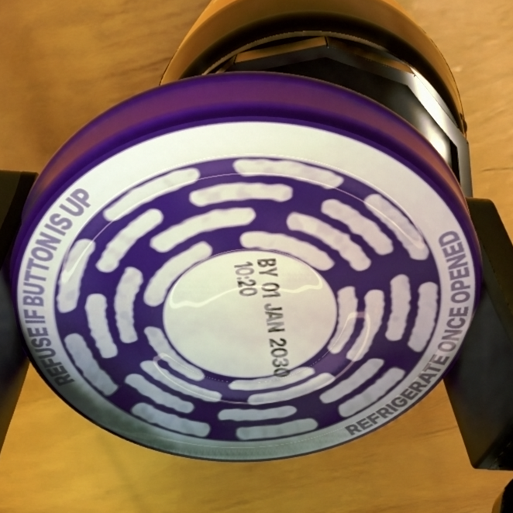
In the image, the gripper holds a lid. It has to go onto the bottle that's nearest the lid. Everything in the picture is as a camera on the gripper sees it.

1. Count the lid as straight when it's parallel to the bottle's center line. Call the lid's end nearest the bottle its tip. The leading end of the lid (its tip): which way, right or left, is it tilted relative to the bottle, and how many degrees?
Left, 4°
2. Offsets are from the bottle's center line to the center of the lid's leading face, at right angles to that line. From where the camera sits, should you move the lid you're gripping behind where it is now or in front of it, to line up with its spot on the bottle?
In front
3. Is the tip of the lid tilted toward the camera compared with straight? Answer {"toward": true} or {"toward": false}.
{"toward": true}
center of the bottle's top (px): (310, 210)
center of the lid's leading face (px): (249, 279)
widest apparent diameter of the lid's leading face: 453 px
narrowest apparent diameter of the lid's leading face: 350 px
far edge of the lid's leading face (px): (248, 421)
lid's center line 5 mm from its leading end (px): (250, 302)
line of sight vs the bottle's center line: 25 degrees
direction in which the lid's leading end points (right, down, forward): [-0.06, -0.57, 0.82]
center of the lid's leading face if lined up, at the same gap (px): (314, 277)
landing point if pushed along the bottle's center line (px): (256, 212)
